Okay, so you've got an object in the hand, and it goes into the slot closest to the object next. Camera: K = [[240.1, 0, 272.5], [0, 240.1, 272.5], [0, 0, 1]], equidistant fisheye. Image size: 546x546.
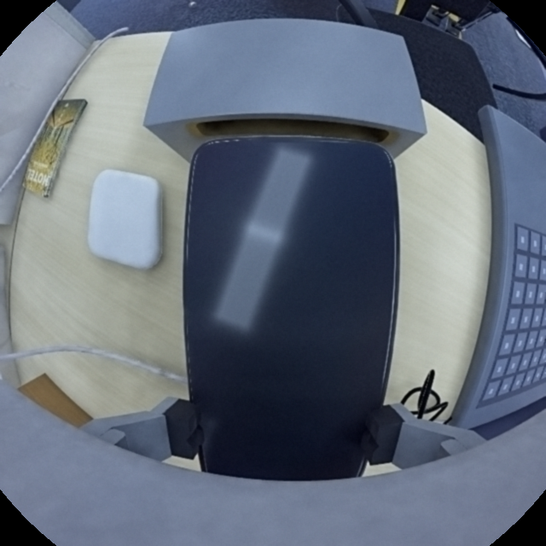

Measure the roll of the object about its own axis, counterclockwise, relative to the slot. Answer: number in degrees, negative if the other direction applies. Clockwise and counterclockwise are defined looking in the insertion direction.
0
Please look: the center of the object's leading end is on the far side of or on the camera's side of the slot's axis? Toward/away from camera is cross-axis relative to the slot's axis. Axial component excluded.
camera's side
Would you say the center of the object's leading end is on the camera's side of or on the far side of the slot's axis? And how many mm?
camera's side, 3.6 mm
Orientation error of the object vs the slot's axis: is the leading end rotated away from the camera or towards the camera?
away
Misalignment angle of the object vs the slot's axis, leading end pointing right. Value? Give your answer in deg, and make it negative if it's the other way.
-2
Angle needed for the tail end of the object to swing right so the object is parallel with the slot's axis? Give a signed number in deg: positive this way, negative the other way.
-2
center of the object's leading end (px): (293, 140)
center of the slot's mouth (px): (293, 127)
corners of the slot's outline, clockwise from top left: (193, 123), (392, 131), (380, 143), (203, 136)
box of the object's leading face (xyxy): [205, 133, 380, 150]
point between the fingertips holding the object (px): (283, 423)
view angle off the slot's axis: 61°
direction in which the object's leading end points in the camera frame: [0.02, -1.00, -0.02]
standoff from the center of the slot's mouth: 7.5 mm
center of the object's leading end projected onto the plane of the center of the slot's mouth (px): (293, 122)
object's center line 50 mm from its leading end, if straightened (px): (287, 281)
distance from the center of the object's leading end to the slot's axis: 3.6 mm
